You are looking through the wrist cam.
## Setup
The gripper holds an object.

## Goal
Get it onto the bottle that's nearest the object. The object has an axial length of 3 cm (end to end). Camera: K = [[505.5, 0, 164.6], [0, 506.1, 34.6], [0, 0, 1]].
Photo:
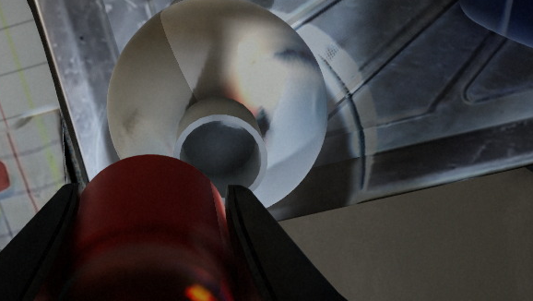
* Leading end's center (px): (150, 219)
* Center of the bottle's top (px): (220, 159)
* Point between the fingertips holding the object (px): (150, 214)
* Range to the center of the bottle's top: 12.5 cm
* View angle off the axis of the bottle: 22°
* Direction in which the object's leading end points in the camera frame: [-0.01, -0.22, 0.97]
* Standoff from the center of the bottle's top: 27 mm
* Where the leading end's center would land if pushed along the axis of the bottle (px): (162, 163)
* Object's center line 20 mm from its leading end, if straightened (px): (137, 286)
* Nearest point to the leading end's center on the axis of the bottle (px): (224, 215)
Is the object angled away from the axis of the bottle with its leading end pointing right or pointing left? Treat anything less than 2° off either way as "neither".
Left
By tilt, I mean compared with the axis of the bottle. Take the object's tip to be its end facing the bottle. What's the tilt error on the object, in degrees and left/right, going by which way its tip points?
5° left
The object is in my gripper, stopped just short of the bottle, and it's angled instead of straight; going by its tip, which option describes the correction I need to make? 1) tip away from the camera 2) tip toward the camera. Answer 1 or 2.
1
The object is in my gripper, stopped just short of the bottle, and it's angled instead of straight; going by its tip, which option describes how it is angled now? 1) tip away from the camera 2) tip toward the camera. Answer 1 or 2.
2
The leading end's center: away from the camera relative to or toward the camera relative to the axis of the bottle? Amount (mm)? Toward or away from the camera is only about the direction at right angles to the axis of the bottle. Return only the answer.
Away, 2 mm
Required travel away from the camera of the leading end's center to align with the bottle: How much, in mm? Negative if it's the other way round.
-2
